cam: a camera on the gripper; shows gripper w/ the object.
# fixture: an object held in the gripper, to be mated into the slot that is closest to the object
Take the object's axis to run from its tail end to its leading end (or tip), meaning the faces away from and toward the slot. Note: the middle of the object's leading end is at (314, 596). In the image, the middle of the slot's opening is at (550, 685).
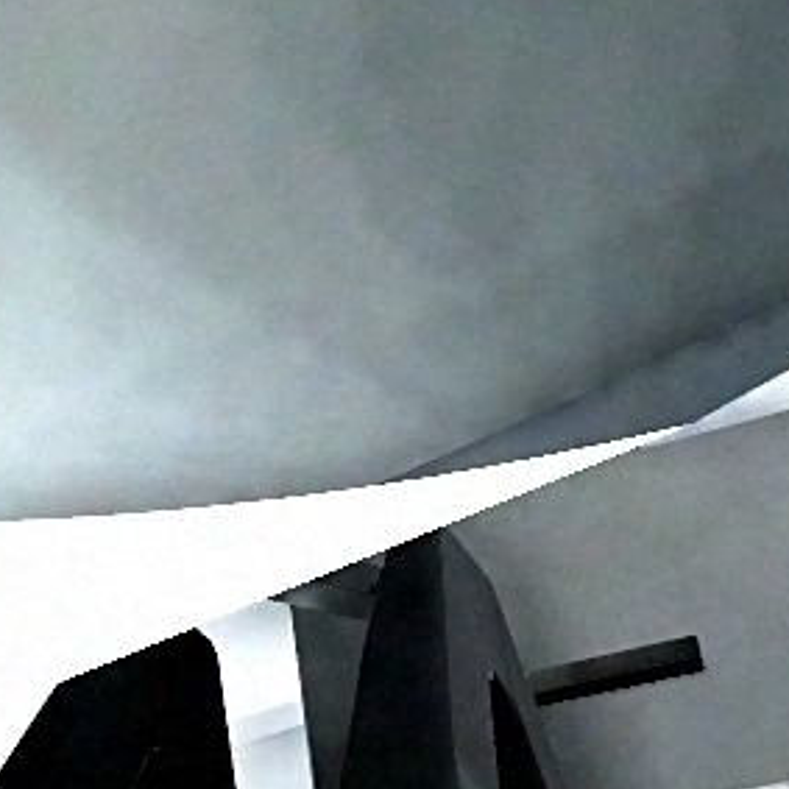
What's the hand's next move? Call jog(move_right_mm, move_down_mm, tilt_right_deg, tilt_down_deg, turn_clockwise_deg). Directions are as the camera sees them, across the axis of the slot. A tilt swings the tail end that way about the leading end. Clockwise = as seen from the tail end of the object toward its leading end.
jog(19.7, 8.1, 3, 2, -26)
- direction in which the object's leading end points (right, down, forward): [0.45, 0.32, 0.84]
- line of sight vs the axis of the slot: 18.0 degrees
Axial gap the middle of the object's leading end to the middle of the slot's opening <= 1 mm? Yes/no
no
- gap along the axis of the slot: 11.4 mm
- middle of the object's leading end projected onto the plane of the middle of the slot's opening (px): (358, 623)
